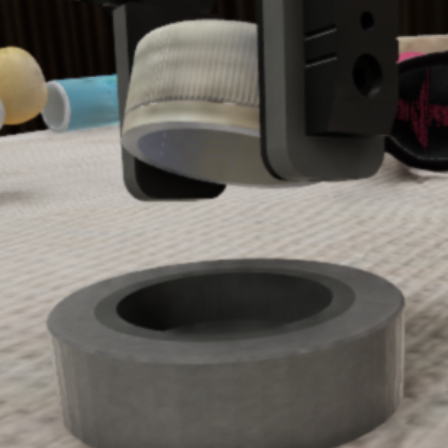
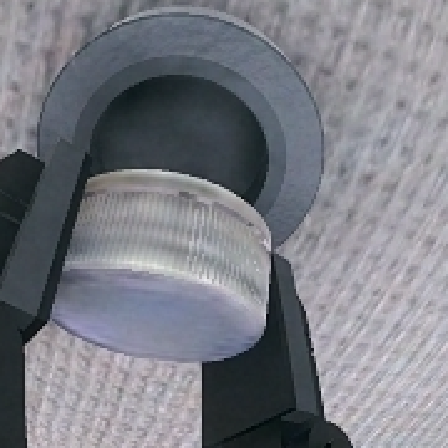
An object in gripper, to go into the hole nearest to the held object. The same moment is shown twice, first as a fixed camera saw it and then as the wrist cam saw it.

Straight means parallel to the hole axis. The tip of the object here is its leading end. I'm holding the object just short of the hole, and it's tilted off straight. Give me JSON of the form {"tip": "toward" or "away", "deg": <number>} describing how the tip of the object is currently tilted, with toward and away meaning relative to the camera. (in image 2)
{"tip": "toward", "deg": 25}
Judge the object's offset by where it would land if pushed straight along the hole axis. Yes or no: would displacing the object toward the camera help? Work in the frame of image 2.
Yes
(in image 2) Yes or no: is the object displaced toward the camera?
No
